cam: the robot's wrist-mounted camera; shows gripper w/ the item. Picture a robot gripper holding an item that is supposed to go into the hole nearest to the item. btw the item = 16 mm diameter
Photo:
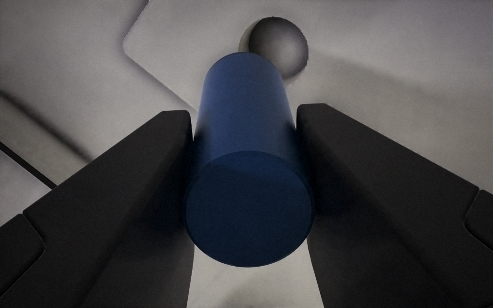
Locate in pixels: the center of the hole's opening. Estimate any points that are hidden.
[273, 53]
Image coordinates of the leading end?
[243, 91]
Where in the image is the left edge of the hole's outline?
[238, 52]
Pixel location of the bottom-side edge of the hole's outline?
[272, 88]
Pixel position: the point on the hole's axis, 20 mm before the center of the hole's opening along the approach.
[259, 66]
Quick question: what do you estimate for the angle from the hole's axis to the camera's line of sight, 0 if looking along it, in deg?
11 degrees
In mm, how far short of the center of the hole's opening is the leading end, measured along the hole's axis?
Hard to tell from nearly end-on: probably 25 to 39 mm. A look from the side would settle it.
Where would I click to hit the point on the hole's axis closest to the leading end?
[253, 71]
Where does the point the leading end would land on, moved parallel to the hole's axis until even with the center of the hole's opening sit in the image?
[264, 69]
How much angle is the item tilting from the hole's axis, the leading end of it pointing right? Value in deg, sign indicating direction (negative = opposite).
-12
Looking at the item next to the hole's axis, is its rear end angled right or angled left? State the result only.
right
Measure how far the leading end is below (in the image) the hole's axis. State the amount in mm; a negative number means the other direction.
3.9
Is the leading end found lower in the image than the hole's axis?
yes
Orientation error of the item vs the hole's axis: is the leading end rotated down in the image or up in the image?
up
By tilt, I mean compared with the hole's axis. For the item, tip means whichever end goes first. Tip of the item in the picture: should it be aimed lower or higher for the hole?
lower
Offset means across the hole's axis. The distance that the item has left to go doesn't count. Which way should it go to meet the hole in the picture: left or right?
Right
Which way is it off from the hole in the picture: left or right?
Left
